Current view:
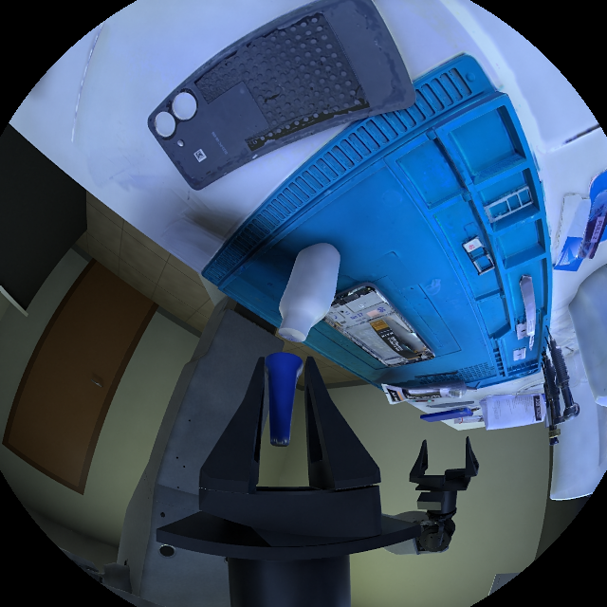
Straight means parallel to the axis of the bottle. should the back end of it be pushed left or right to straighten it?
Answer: left
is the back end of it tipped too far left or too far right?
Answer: right
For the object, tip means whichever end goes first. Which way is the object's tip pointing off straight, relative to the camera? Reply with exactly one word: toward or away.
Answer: away
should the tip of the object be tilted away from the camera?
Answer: no
